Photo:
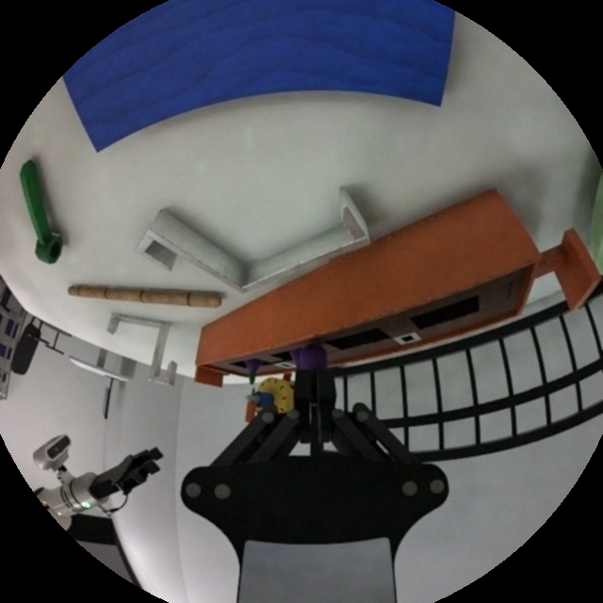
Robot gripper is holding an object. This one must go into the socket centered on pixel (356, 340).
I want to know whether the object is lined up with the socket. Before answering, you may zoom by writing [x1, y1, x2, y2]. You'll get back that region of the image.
[210, 220, 450, 460]
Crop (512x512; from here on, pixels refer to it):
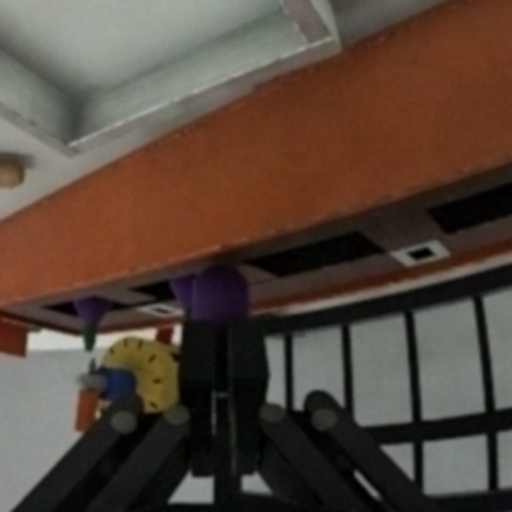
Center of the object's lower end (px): (220, 273)
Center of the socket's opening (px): (312, 258)
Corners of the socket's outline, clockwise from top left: (234, 262), (356, 230), (388, 252), (277, 280)
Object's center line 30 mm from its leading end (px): (221, 379)
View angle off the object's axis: 61°
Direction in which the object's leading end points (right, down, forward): [0.02, -0.76, 0.65]
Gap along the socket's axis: 3.5 mm
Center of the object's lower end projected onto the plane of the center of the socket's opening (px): (220, 261)
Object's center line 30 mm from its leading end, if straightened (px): (219, 383)

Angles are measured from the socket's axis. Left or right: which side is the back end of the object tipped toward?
Right

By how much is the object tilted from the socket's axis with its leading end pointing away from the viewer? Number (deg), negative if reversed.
+12

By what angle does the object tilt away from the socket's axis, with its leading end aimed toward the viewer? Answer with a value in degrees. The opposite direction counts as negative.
-12
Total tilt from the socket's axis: 12°
